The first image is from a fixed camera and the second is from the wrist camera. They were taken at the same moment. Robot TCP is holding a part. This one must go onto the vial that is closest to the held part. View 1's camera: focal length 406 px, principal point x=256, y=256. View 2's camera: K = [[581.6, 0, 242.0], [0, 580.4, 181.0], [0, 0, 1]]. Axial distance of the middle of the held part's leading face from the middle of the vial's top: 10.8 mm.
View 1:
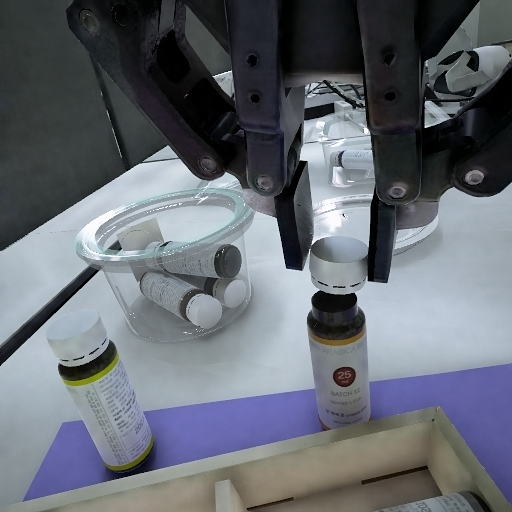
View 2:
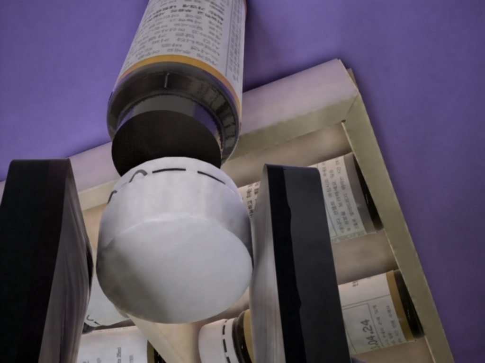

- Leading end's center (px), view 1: x=338, y=279
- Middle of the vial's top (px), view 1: x=333, y=299
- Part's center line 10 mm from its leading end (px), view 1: x=339, y=256
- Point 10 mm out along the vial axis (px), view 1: x=331, y=277
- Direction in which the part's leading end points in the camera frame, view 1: [0.06, 0.87, 0.49]
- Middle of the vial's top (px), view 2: x=166, y=157
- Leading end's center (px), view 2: x=176, y=210
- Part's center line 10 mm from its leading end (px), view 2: x=176, y=257
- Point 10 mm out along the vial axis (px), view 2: x=158, y=195
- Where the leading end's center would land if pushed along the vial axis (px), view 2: x=183, y=169
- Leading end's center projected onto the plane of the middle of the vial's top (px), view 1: x=339, y=302
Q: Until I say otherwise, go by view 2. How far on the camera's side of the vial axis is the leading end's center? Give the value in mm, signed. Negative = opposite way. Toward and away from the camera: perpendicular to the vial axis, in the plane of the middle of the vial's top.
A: -1.8
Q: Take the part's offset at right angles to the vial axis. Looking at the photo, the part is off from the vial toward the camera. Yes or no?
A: No
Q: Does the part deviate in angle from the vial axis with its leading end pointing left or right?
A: Left
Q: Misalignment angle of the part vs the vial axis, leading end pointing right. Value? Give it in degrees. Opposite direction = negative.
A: -6
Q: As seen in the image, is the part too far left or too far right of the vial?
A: Too far right
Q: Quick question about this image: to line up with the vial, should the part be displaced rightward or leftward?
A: It should be displaced leftward.
